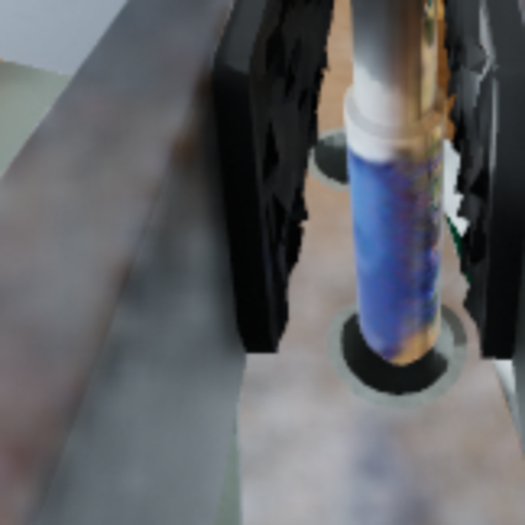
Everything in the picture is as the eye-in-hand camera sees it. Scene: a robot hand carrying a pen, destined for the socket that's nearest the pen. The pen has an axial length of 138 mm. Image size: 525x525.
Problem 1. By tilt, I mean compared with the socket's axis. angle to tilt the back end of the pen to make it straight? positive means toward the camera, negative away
-5°

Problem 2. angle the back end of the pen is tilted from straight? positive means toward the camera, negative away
+5°

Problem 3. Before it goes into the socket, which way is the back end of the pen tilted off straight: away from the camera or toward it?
The back end is tilted 5° toward the camera.

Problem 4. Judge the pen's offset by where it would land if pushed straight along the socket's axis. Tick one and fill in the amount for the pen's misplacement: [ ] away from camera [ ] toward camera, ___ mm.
Toward camera, 3.5 mm
